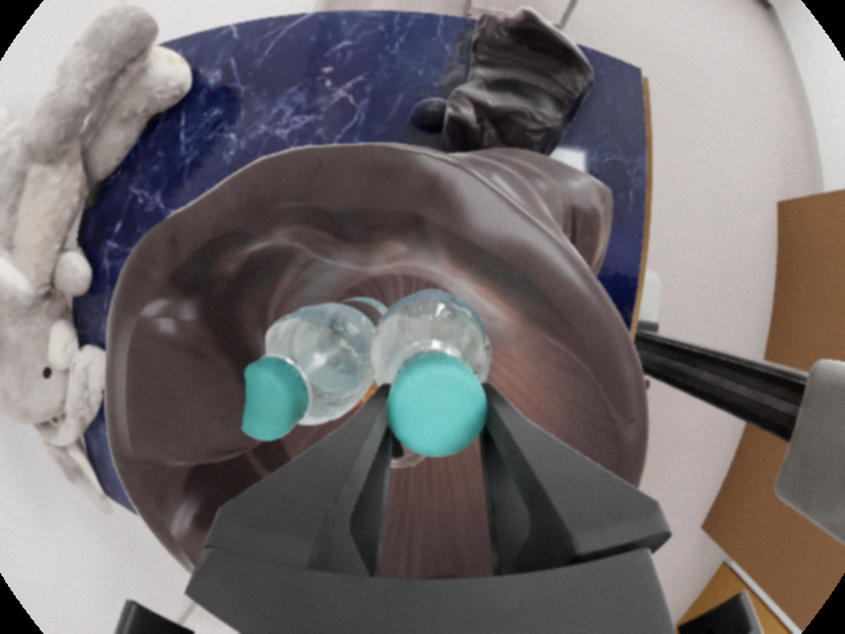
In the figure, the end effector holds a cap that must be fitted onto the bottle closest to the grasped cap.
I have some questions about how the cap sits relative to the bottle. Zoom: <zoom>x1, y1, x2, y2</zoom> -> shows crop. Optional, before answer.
<zoom>370, 290, 570, 490</zoom>
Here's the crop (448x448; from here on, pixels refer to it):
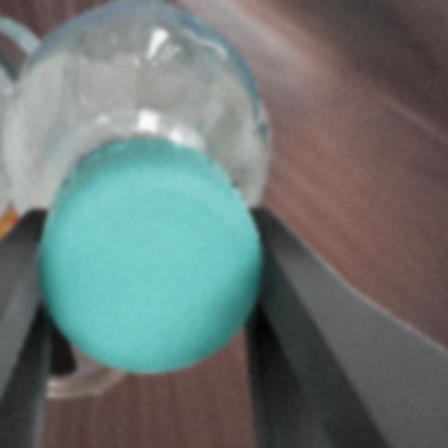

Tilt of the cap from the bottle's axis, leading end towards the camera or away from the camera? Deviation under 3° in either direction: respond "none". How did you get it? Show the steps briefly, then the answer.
If it were straight, the cap would be seen about 19° from end-on
It's seen about 18° from end-on
Its back end leans 19 - 18 = 1° towards the camera, so its leading end points away from the camera
Final answer: none

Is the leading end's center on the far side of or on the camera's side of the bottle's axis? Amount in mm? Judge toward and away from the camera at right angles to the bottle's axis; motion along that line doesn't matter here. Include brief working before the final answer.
Leading end at (148, 239), bottle at (133, 202)
Gap along the axis ≈ 15.0 mm
Pushed straight on, it lands at (147, 210)
Its miss has a component of 8.7 px away from the camera
Scale that way ≈ 5.6 px/mm
Offset = 8.7 / 5.6 = 1.6 mm
Final answer: Far side, 1.6 mm

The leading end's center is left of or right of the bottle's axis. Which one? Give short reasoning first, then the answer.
Leading end at (148, 239), bottle at (133, 202)
Gap along the axis ≈ 15.0 mm
Pushed straight on, it lands at (147, 210)
Its miss has a component of 13.6 px right
Scale that way ≈ 5.83 px/mm
Offset = 13.6 / 5.83 = 2.3 mm
Final answer: Right

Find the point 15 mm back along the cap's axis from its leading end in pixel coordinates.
(150, 274)

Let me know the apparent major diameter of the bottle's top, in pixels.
187 px

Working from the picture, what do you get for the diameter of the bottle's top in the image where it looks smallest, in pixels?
177 px

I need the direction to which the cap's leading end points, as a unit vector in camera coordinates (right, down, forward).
[0.01, -0.08, 1.00]

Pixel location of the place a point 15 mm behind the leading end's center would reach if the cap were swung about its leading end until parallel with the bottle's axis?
(149, 275)
